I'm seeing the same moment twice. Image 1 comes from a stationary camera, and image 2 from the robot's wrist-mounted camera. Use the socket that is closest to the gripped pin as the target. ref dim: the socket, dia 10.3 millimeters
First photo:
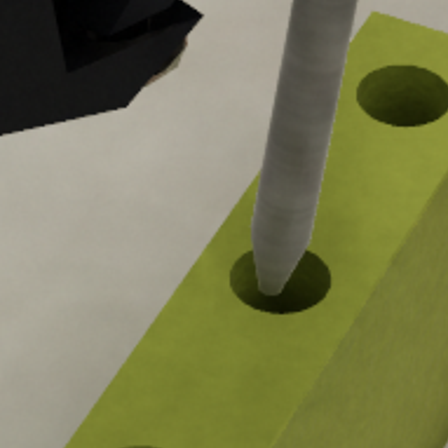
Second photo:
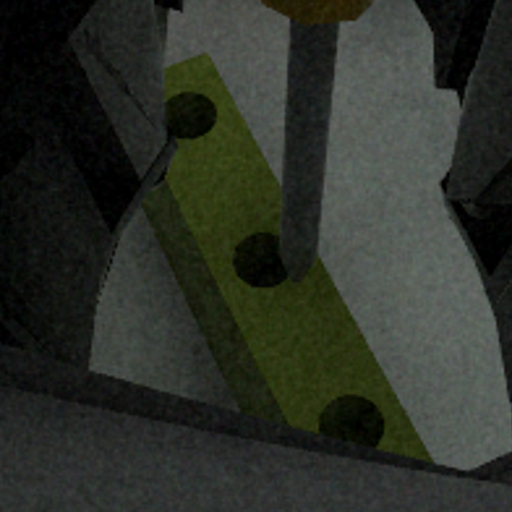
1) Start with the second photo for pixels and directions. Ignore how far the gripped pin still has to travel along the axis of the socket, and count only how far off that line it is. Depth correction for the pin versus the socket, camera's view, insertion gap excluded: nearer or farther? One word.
farther
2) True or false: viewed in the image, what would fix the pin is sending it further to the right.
False
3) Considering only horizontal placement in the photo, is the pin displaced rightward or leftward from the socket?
It's displaced rightward.
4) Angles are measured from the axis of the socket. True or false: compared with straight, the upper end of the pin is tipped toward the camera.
False
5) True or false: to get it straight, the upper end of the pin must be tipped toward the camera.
True
